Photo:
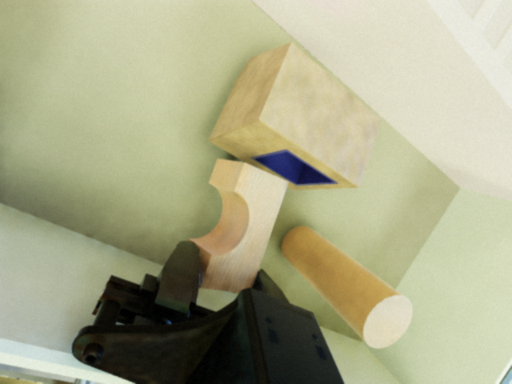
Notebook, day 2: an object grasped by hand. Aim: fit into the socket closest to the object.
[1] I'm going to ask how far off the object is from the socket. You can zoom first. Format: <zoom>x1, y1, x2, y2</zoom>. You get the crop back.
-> <zoom>150, 70, 370, 290</zoom>
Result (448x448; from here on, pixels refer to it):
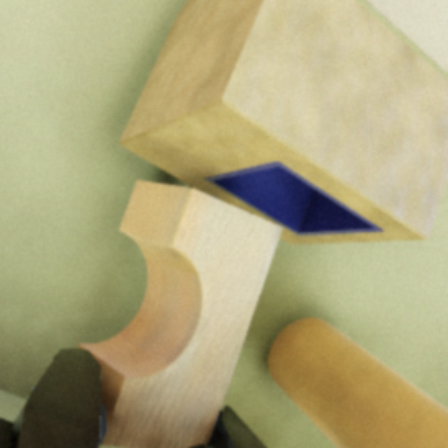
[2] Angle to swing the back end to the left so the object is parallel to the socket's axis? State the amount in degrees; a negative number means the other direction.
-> 3
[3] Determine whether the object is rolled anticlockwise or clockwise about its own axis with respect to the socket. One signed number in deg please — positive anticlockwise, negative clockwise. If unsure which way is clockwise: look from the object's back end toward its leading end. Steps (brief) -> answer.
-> Across its leading end, its midline runs from [162, 183] to [250, 220]
Matched to the socket, that would run from [159, 182] to [253, 221]
So it's rolled about 7° clockwise
=> -7
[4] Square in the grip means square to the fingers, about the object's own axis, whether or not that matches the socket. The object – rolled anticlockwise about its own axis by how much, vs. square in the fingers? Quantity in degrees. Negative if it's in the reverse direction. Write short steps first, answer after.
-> Across its leading end, its midline runs from [162, 183] to [250, 220]
Square in the fingers, that would run from [156, 182] to [257, 221]
So it's rolled about 15° clockwise
=> -15
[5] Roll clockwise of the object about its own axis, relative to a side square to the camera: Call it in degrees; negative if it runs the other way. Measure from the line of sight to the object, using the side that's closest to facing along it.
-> 32
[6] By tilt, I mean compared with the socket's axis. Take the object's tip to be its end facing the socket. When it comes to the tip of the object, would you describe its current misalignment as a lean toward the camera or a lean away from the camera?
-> Toward
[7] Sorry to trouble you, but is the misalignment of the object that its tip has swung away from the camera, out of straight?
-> No
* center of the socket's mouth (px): [290, 203]
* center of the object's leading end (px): [208, 202]
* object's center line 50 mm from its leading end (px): [144, 388]
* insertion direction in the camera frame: [0.36, -0.90, 0.23]
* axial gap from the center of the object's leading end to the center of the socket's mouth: 7.6 mm
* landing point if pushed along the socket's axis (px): [219, 176]
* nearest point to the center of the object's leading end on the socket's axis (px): [280, 230]
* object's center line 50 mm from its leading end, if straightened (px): [132, 387]
